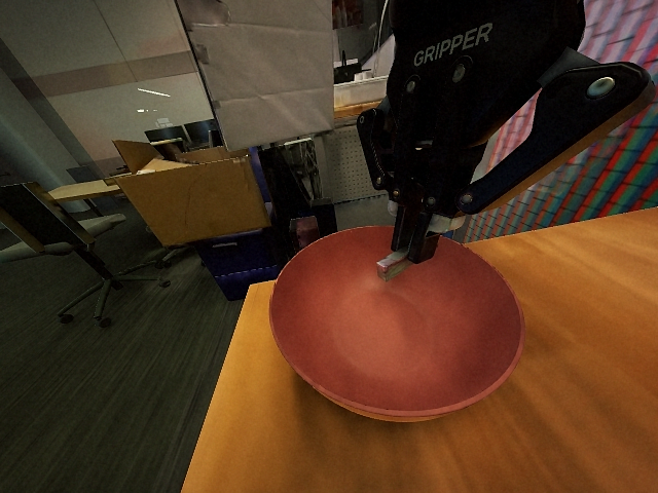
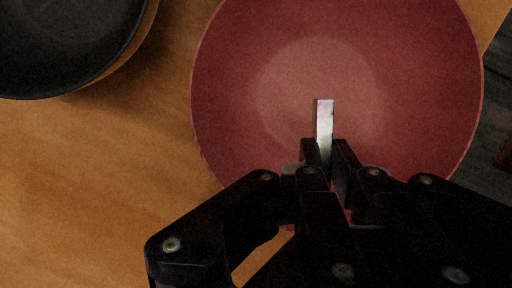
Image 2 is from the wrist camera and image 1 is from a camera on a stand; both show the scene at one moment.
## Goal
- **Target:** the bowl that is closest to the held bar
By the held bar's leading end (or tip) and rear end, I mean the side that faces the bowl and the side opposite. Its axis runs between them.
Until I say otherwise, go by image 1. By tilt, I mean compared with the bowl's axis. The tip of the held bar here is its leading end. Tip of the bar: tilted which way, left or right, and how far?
4° to the right
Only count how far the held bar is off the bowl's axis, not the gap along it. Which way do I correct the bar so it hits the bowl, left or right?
left
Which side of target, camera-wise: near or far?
Far.
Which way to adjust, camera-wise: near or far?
Near.
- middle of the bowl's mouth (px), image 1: (377, 277)
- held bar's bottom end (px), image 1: (409, 261)
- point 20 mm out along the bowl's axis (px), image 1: (376, 256)
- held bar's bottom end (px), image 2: (318, 149)
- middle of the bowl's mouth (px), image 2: (332, 103)
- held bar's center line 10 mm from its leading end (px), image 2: (322, 151)
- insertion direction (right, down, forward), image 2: [0.04, -0.20, 0.98]
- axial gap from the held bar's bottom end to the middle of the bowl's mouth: 6.9 mm
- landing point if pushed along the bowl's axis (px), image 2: (317, 146)
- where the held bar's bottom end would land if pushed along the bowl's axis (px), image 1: (408, 268)
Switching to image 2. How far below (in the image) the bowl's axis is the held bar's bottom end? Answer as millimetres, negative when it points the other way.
25.6
